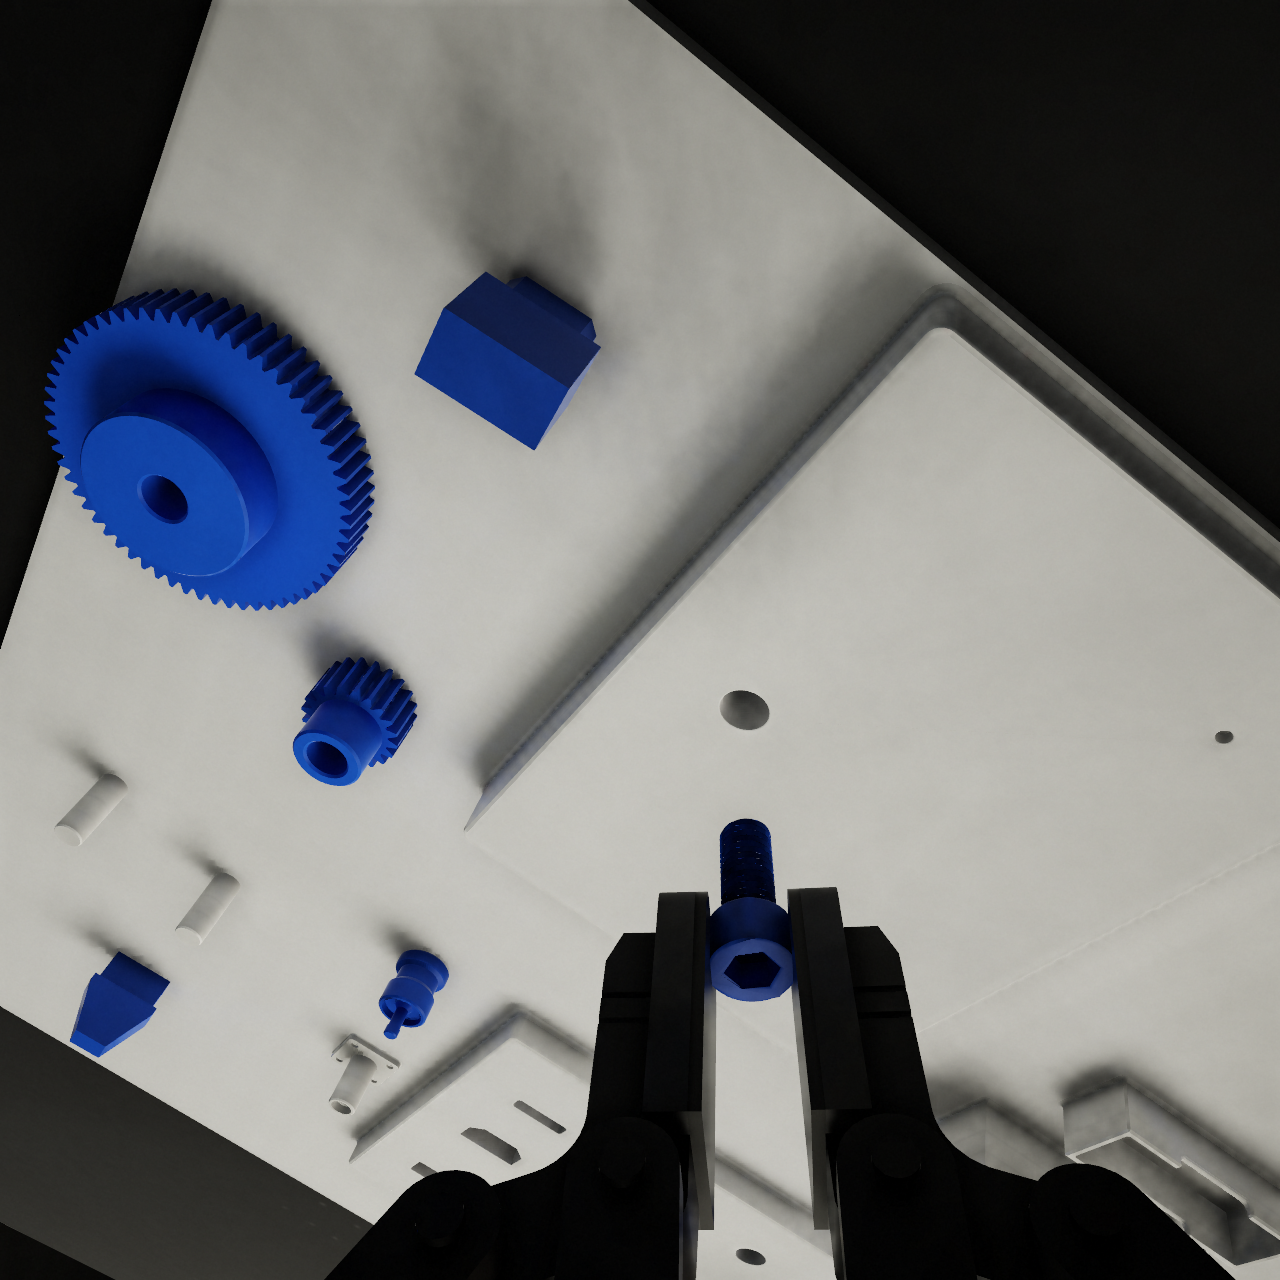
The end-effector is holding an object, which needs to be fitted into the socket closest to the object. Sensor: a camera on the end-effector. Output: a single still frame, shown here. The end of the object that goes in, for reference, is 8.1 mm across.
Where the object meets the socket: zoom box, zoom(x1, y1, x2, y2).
zoom(560, 680, 980, 1100)
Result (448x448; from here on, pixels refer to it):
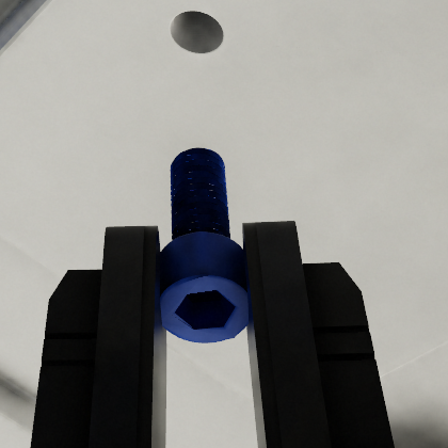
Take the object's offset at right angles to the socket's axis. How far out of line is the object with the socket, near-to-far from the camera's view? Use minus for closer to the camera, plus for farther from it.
-1.2 mm
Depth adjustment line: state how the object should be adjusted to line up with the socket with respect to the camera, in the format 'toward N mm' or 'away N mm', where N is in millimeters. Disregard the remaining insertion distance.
away 1.2 mm
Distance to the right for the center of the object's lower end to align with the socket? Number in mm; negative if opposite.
-5.8
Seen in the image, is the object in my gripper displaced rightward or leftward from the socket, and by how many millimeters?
Rightward, 5.8 mm
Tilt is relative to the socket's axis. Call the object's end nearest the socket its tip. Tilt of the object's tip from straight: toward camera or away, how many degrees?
Away, 8°
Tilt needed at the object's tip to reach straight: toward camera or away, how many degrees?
Toward, 8°
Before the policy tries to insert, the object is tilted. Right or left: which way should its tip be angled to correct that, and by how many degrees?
Right, 11 degrees
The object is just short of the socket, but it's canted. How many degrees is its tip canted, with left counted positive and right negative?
+11°
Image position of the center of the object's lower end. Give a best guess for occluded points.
[197, 166]
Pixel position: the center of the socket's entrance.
[196, 32]
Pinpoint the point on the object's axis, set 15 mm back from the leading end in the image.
[201, 238]
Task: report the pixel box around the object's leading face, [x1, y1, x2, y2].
[170, 145, 224, 187]
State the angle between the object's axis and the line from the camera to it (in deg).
40
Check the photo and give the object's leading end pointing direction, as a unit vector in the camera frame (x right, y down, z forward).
[0.05, -0.51, 0.86]
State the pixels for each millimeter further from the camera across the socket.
4.5
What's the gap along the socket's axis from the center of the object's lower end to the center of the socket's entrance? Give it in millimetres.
30.7 mm
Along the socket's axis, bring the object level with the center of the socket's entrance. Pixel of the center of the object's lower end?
[231, 37]
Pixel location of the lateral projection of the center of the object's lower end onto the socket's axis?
[158, 160]
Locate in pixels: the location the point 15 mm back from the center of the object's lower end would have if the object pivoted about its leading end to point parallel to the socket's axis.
[177, 243]
